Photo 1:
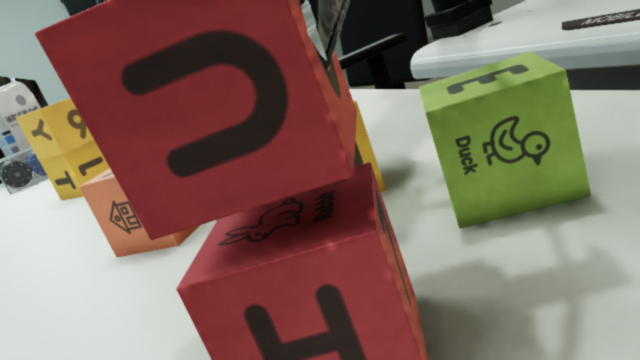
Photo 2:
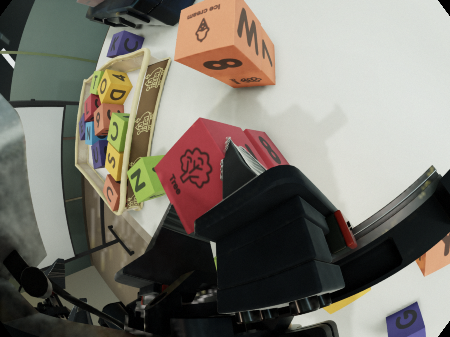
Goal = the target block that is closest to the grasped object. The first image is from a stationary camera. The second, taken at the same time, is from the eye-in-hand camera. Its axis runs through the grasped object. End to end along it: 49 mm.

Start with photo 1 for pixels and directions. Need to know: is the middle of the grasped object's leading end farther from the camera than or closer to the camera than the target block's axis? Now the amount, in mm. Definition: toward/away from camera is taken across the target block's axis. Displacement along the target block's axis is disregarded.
0 mm

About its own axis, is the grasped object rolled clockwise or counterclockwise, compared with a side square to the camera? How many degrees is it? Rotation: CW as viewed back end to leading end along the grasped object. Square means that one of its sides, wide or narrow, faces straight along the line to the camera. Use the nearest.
Clockwise, 18 degrees

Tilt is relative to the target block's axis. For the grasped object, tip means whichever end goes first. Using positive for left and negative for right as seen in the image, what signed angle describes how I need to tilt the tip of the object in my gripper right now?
2°

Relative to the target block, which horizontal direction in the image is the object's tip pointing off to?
Right

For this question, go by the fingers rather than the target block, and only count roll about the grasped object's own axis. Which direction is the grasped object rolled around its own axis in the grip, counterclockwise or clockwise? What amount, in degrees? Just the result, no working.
Clockwise, 2 degrees

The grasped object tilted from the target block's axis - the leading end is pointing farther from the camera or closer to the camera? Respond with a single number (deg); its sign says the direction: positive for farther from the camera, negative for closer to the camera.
+3

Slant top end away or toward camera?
away

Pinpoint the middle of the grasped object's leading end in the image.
[267, 168]

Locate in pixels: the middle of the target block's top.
[285, 216]

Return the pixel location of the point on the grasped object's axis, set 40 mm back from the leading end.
[200, 19]

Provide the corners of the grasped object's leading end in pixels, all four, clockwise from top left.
[209, 162], [357, 111], [354, 176], [150, 241]

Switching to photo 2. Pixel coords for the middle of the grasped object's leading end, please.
[234, 172]

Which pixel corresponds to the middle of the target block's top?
[242, 170]

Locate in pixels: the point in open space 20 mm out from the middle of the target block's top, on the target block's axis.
[231, 173]

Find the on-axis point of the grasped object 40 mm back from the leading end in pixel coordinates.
[202, 178]

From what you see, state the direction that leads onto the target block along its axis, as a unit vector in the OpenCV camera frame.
[0.50, -0.12, 0.86]

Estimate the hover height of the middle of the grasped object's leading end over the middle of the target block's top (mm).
14 mm

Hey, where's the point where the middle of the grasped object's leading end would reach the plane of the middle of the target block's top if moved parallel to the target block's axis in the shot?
[242, 170]

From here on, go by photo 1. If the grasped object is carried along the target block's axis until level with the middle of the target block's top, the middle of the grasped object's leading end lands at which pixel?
[286, 216]
